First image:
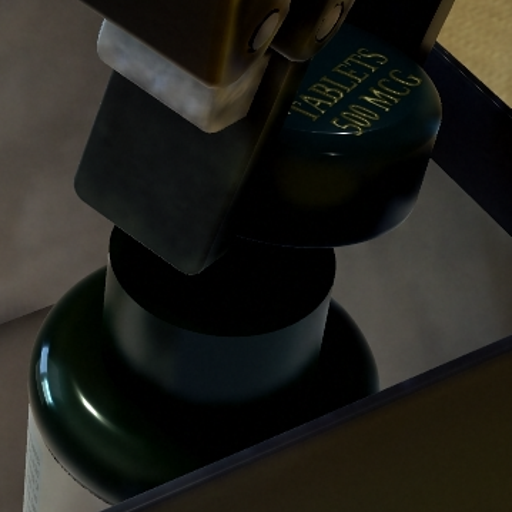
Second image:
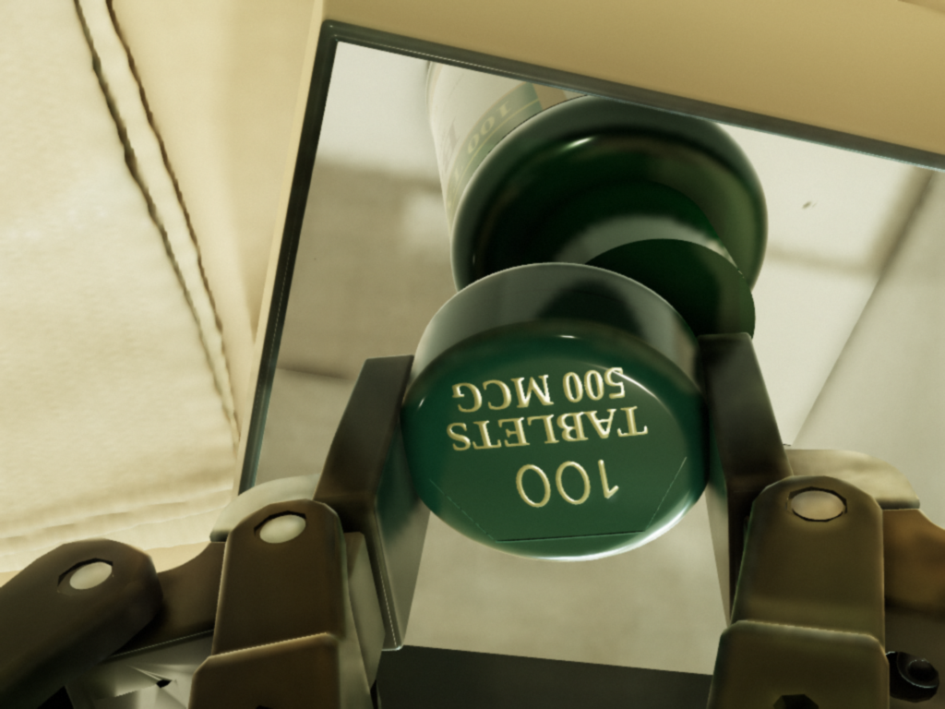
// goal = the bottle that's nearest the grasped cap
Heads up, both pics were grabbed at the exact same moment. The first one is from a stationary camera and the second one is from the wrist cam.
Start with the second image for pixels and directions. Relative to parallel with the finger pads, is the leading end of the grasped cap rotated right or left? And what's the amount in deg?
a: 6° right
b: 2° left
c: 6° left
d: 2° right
d
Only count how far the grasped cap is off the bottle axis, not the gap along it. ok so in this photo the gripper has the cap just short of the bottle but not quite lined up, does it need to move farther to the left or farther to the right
farther to the right
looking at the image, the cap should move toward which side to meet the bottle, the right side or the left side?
the right side
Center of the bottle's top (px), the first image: [222, 254]
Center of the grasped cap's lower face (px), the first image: [274, 169]
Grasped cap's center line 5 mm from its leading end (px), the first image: [281, 138]
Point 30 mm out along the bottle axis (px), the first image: [246, 83]
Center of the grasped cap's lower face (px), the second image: [558, 382]
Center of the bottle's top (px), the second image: [646, 337]
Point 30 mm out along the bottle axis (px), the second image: [705, 478]
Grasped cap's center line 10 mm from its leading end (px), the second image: [554, 431]
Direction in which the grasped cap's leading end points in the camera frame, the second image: [0.10, -0.60, 0.79]
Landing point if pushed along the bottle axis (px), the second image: [551, 360]
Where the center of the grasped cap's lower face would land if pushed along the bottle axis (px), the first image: [269, 198]
